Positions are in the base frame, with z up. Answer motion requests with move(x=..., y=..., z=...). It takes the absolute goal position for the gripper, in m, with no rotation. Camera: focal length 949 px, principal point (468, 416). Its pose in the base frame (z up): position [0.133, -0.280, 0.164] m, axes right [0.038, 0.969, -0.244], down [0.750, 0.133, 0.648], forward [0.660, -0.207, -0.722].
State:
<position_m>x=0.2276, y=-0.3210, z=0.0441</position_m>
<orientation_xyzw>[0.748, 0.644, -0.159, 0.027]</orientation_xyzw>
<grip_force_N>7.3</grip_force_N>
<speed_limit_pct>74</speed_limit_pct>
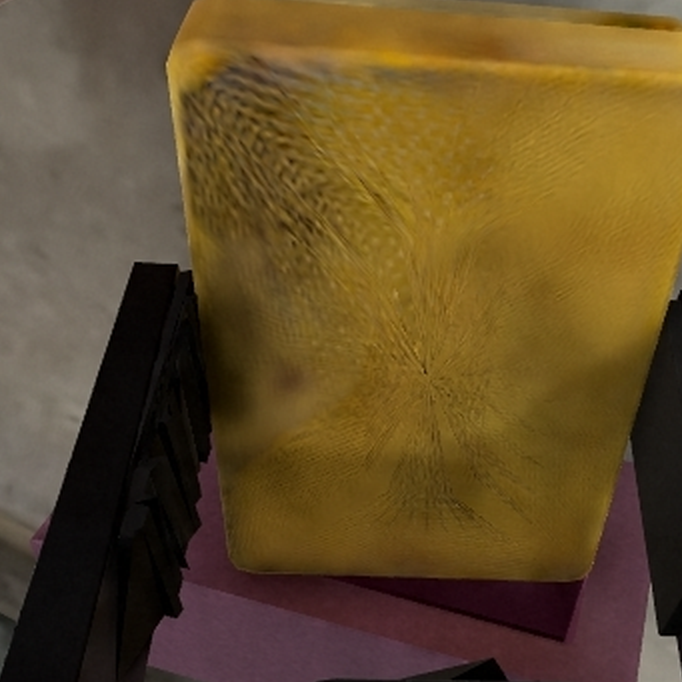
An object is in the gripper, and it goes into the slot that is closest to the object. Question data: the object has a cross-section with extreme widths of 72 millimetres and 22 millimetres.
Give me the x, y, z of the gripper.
x=0.2276, y=-0.3210, z=0.0441
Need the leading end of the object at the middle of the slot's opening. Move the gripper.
move(x=0.2290, y=-0.3206, z=0.0470)
